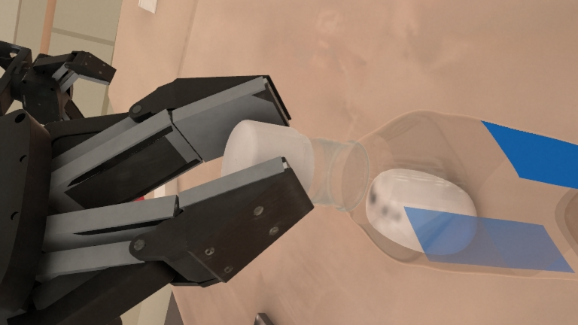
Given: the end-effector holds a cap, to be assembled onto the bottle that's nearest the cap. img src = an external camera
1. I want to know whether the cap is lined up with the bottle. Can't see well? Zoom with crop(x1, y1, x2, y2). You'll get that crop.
crop(210, 90, 350, 230)
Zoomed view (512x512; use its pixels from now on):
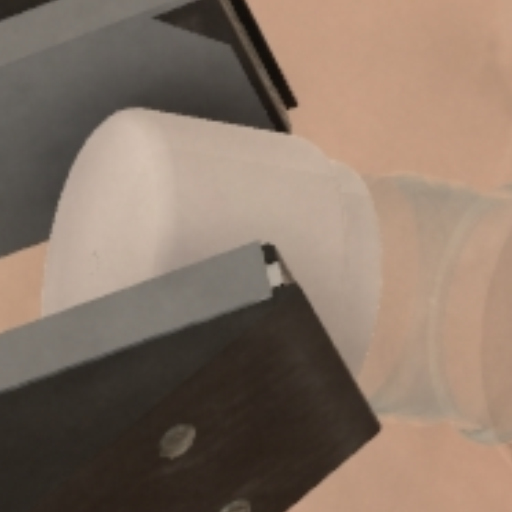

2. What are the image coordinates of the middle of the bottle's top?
(374, 292)

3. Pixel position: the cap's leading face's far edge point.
(253, 288)

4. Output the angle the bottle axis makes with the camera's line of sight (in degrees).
61°

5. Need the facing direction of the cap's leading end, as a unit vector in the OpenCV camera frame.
[0.88, 0.15, 0.44]

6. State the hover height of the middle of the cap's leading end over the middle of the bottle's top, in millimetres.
7.6 mm

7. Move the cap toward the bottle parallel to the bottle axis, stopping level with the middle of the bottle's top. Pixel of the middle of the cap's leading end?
(376, 308)

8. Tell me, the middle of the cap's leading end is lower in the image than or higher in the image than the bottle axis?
lower

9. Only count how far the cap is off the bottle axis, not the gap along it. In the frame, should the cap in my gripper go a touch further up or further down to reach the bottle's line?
up

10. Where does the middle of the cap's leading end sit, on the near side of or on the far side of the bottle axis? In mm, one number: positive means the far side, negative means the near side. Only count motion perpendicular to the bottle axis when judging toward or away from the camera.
-1.0

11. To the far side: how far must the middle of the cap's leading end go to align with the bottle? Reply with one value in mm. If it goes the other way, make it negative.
1.0

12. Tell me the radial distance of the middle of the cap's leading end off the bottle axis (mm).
1.9 mm

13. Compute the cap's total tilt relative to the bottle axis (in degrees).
0°
